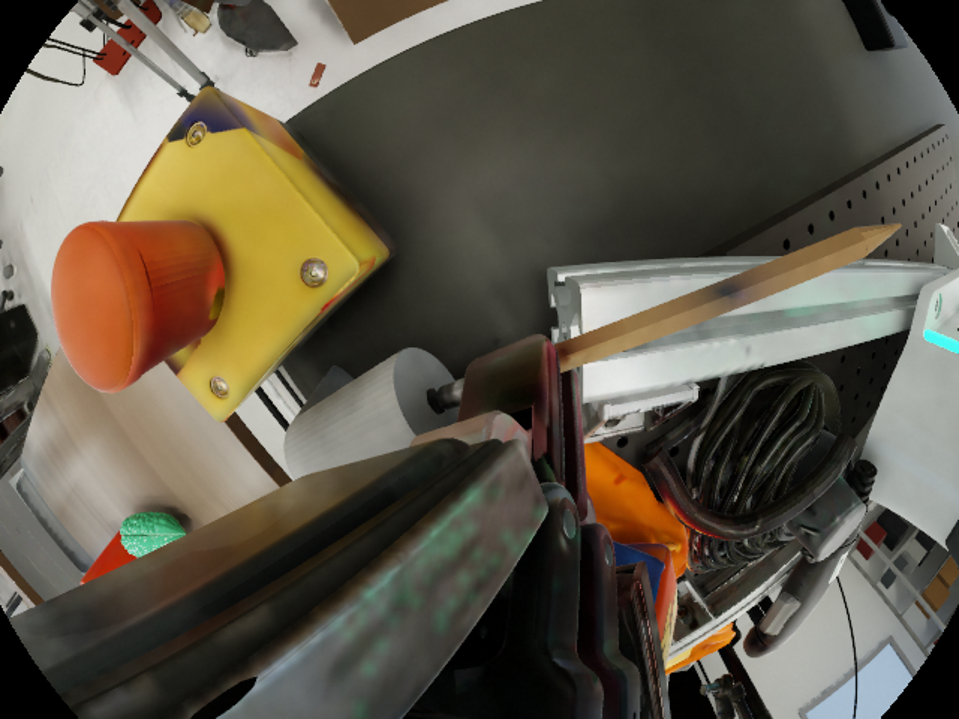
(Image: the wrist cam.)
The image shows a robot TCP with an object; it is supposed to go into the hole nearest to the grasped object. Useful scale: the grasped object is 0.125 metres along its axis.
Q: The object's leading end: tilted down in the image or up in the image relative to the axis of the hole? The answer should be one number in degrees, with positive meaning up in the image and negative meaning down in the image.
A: 6.1
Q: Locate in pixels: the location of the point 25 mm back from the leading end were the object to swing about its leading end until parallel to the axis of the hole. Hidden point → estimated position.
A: [524, 358]
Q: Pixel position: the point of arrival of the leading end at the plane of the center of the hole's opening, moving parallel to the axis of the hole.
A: [439, 400]
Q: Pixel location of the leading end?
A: [443, 398]
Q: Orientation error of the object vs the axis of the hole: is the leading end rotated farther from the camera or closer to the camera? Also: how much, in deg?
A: 6.9° farther
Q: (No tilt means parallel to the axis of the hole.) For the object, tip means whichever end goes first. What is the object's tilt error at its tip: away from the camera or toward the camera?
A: The tip is off by 6.9° away from the camera.
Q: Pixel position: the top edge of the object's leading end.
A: [439, 386]
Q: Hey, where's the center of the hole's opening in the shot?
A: [435, 401]
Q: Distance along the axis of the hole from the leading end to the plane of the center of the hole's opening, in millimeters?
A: 1.5 mm
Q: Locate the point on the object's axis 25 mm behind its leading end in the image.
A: [524, 370]
